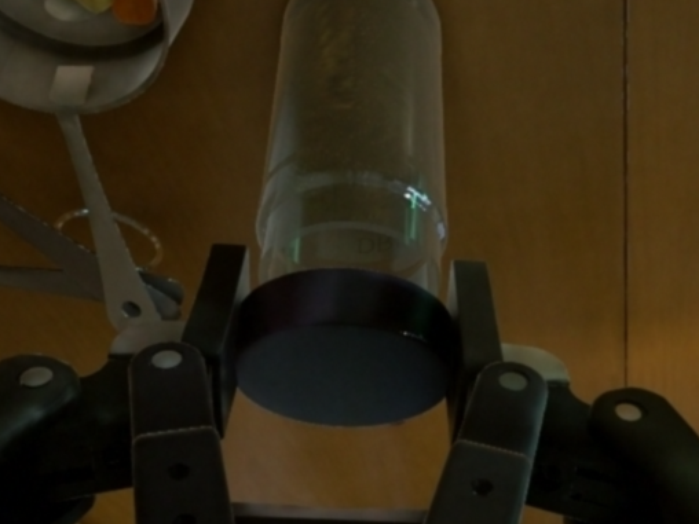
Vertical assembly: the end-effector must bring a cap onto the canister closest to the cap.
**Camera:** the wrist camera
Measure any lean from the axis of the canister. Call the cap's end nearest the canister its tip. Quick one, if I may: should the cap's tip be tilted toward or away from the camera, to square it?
Away

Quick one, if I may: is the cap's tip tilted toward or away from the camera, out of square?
Toward

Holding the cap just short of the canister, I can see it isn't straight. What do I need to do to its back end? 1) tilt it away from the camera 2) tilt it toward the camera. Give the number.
2
